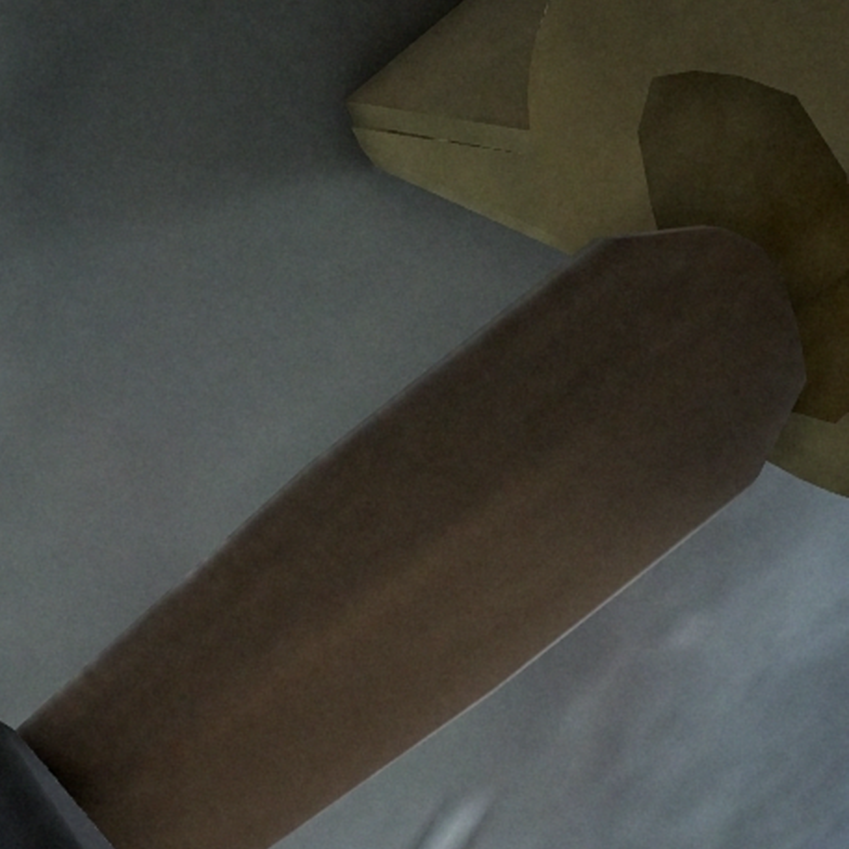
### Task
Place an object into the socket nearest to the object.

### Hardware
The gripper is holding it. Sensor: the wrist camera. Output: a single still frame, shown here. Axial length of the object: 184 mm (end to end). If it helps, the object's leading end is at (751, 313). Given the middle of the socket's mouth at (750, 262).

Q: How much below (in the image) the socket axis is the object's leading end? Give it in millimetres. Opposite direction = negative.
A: +2.6

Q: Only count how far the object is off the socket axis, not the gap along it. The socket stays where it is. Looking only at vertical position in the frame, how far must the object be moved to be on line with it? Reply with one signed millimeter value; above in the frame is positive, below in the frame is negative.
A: +2.6 mm

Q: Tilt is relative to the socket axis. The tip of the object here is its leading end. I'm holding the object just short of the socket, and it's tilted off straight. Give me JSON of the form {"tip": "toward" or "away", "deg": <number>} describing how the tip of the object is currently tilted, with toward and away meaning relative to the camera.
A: {"tip": "toward", "deg": 5.0}

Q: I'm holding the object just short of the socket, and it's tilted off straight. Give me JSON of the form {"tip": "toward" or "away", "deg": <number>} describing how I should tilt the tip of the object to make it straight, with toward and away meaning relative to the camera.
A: {"tip": "away", "deg": 5.0}

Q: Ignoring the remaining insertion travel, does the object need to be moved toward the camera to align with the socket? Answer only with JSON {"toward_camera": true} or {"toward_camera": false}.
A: {"toward_camera": true}

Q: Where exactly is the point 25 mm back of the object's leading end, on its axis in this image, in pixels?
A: (450, 550)

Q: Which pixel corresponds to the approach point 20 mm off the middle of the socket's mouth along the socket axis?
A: (509, 456)

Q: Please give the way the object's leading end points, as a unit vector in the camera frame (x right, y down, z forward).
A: [0.77, -0.63, -0.14]

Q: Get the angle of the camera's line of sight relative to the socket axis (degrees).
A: 59.5

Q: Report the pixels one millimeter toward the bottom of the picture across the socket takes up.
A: 15.3

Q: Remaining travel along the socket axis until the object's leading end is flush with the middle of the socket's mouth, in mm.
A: 1.6 mm

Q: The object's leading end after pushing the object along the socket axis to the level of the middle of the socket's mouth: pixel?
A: (771, 297)

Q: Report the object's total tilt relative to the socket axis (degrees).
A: 5.0
